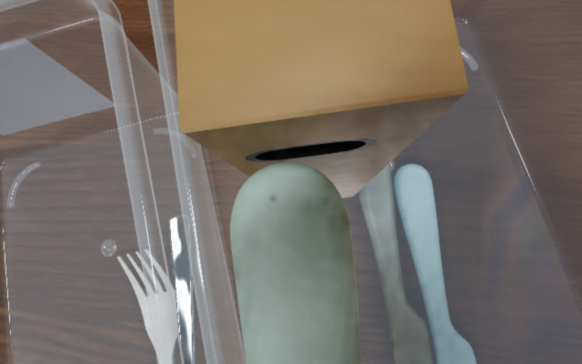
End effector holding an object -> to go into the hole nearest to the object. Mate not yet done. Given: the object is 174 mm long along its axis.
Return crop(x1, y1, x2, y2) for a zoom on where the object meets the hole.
crop(140, 74, 430, 364)
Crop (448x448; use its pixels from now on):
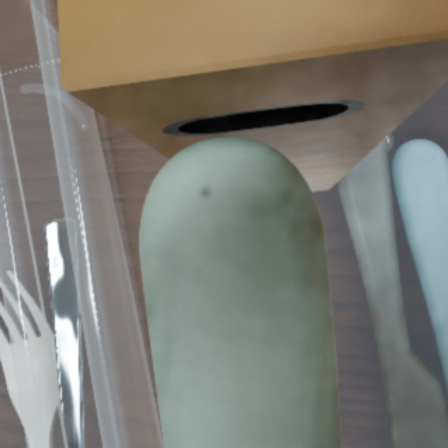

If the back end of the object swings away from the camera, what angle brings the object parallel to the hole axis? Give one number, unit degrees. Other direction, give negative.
0.5

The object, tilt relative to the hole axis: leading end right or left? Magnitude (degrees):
left, 0.4°

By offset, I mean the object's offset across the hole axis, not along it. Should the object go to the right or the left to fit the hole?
It should go to the right.

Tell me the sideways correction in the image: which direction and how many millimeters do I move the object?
Right, 5.9 mm

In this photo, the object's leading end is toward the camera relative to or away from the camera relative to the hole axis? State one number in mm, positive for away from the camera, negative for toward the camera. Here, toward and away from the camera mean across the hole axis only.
-4.6

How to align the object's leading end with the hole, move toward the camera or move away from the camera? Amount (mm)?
away, 4.6 mm
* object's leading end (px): (218, 138)
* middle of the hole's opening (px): (262, 119)
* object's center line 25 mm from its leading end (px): (241, 347)
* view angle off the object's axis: 76.7°
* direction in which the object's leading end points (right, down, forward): [-0.11, -0.98, 0.16]
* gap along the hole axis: 3.0 mm
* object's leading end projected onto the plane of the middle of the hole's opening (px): (216, 115)
